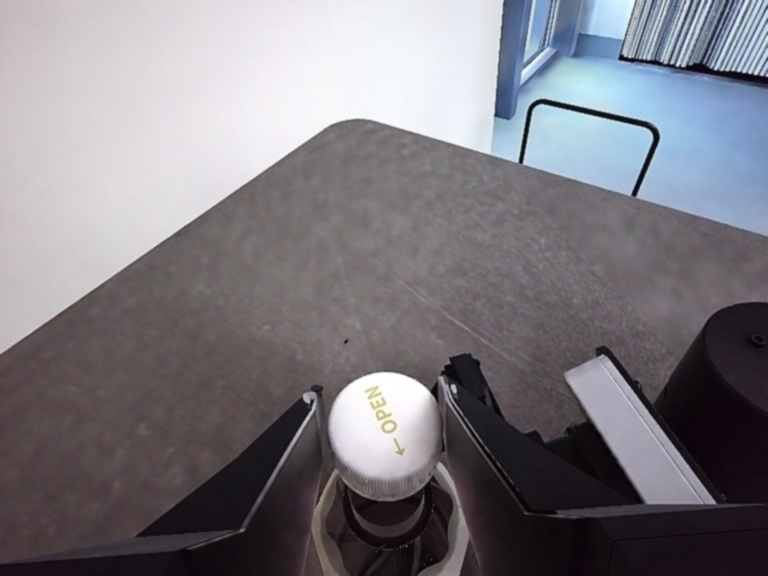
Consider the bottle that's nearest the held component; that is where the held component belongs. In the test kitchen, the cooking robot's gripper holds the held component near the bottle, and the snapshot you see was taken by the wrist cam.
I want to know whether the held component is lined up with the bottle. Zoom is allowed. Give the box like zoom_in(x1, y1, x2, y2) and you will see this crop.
zoom_in(270, 366, 480, 576)
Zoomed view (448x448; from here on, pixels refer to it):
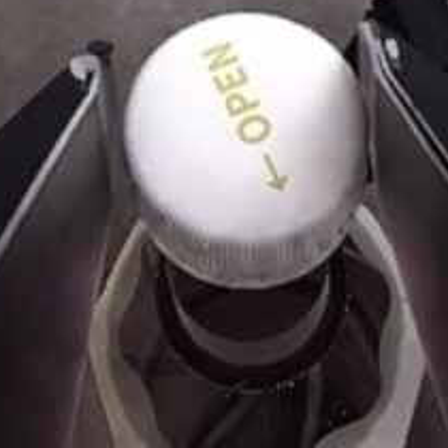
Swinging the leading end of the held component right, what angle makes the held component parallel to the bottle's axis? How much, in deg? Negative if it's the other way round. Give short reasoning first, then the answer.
Leading end at (248, 168)
10 mm back along its center line: (245, 135)
If it were straight, that would be at (244, 135)
The difference has a component of 1.3 px right
At about 8.12 px/mm, that's 1.3 / 8.12 = 0.2 mm
Its upper end leans asin(0.2 / 10) = 1° that way, so its leading end points left
Answer: 1
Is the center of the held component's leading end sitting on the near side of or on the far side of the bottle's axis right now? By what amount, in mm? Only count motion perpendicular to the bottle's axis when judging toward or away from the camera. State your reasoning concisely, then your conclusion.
Leading end at (248, 168), bottle at (247, 251)
Gap along the axis ≈ 25.0 mm
Pushed straight on, it lands at (256, 236)
Its miss has a component of 12.9 px to the far side
Scale that way ≈ 6.87 px/mm
Offset = 12.9 / 6.87 = 1.9 mm
Answer: 1.9 mm to the far side
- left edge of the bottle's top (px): (165, 263)
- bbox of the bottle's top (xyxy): [164, 170, 328, 340]
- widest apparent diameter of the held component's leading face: 229 px
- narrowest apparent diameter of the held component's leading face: 222 px
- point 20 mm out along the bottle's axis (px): (240, 199)
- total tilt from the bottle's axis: 1 degree
